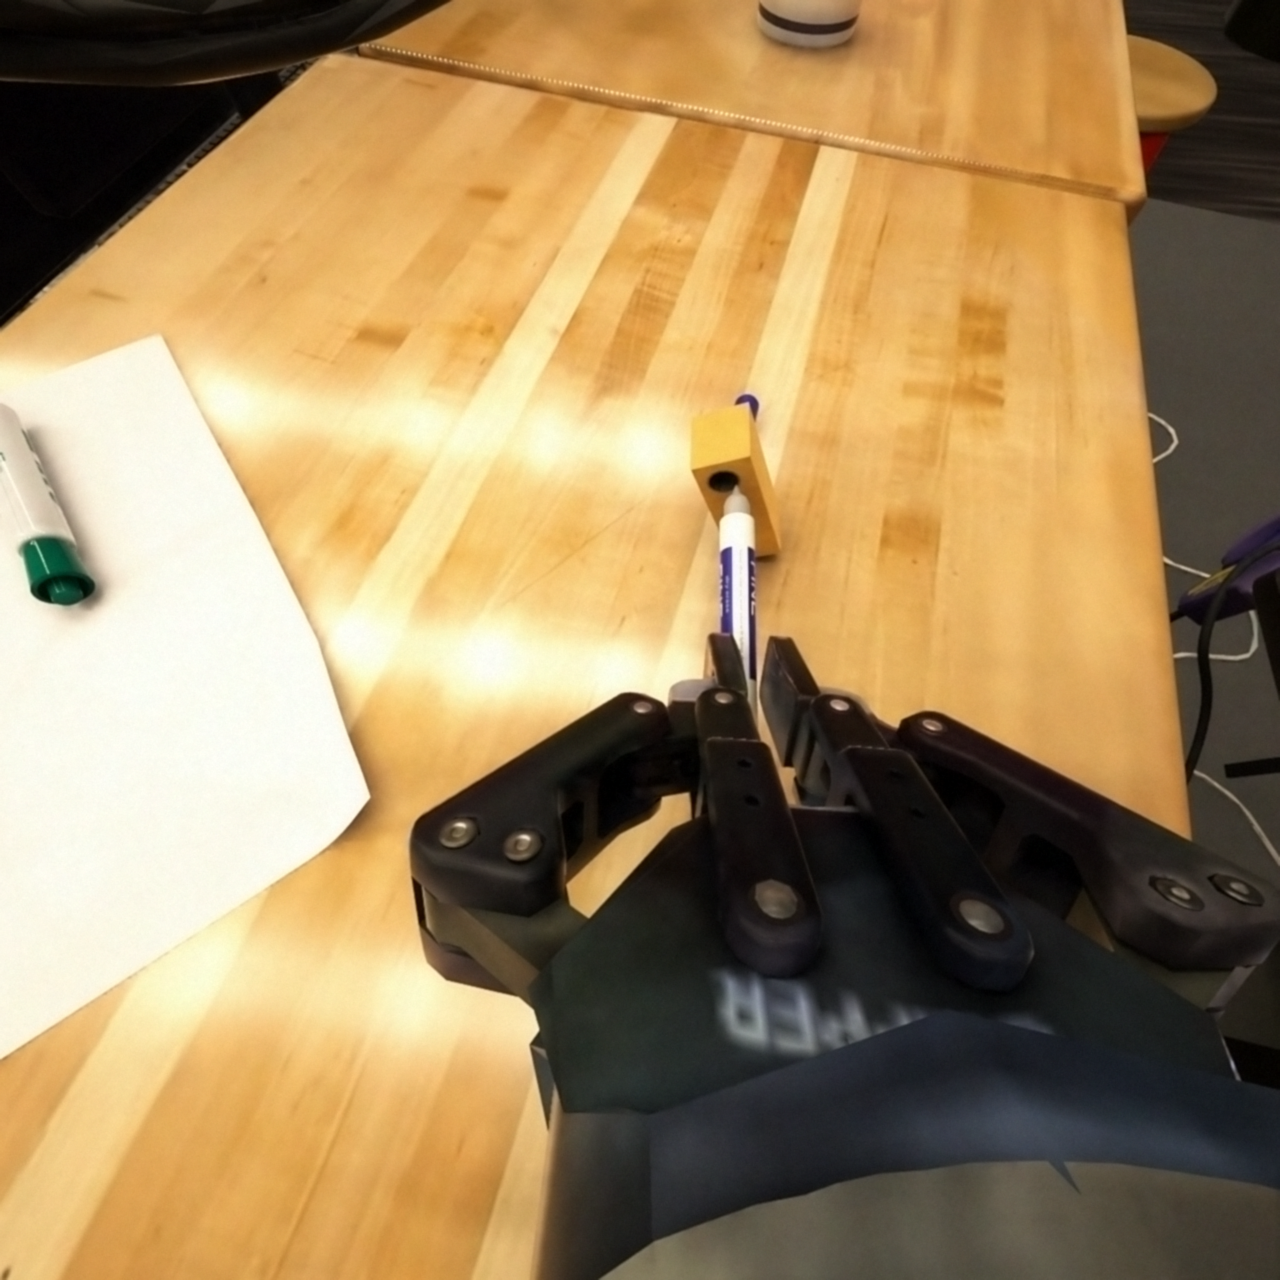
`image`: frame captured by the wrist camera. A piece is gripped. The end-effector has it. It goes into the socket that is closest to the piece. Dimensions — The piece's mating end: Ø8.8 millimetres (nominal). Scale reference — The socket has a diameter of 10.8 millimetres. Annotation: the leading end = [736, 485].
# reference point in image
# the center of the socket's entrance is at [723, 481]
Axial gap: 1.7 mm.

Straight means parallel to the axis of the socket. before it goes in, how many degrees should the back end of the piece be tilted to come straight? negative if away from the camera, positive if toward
+6°

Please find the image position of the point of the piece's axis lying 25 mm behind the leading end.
[737, 548]

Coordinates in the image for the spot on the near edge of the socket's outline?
[723, 471]

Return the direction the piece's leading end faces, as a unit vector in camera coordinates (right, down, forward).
[0.04, -0.95, 0.32]

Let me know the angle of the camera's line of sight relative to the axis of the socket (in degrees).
50 deg

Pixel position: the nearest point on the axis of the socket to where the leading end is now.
[723, 485]

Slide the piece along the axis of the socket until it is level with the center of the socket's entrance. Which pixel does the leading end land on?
[736, 481]
